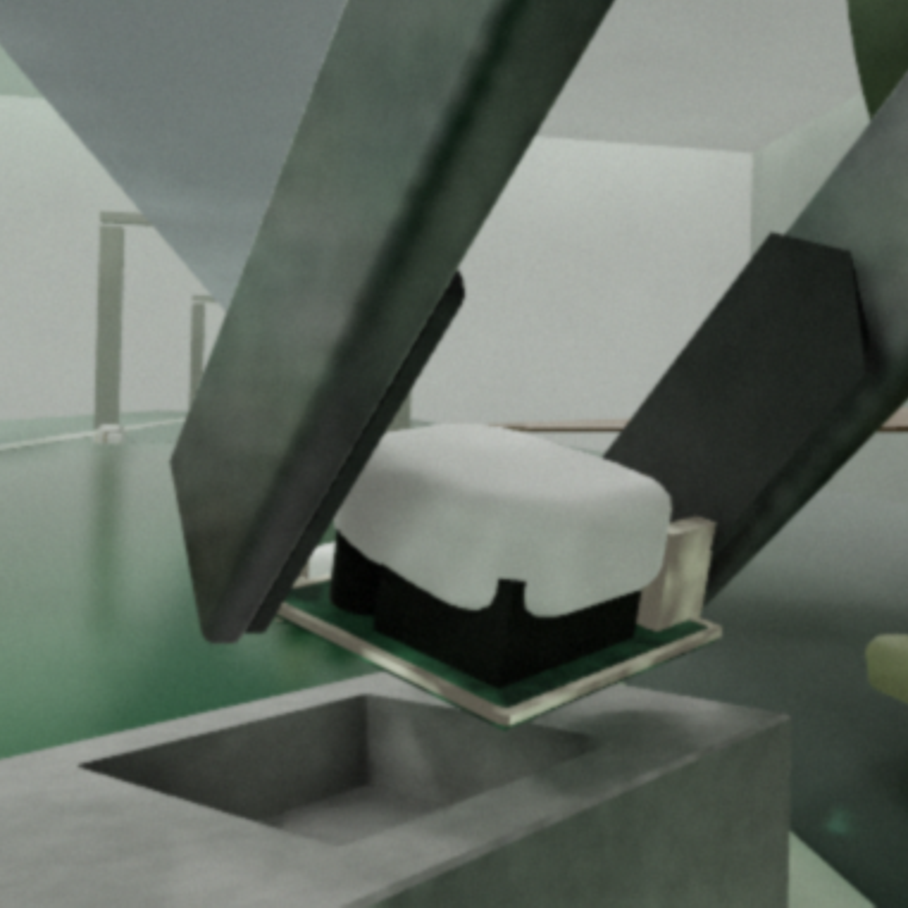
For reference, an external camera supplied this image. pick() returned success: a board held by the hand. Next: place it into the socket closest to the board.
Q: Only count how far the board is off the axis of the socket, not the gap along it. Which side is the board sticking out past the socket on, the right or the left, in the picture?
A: right
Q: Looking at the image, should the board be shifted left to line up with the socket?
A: Yes
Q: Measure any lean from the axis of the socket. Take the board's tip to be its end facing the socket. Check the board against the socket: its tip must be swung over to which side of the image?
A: Right
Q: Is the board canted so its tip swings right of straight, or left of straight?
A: Left
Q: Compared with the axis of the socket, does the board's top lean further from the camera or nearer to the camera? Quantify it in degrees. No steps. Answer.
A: nearer, 12°
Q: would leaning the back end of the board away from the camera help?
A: yes
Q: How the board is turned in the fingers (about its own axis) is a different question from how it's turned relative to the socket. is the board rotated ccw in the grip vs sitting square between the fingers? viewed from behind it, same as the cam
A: yes
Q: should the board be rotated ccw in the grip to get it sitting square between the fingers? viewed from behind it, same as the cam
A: no
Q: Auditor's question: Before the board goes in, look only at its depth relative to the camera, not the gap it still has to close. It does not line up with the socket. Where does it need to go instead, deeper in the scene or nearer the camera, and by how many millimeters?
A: Nearer the camera, 5.3 mm
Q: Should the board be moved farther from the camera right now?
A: No
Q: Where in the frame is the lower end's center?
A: (500, 623)
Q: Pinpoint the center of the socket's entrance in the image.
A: (360, 752)
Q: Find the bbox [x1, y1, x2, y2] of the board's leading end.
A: [248, 547, 729, 734]
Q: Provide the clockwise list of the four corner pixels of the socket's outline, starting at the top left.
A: (73, 765), (374, 691), (619, 741), (339, 847)
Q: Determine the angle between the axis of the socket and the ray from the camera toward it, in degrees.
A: 74°
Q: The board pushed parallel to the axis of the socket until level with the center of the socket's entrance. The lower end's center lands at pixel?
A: (497, 738)
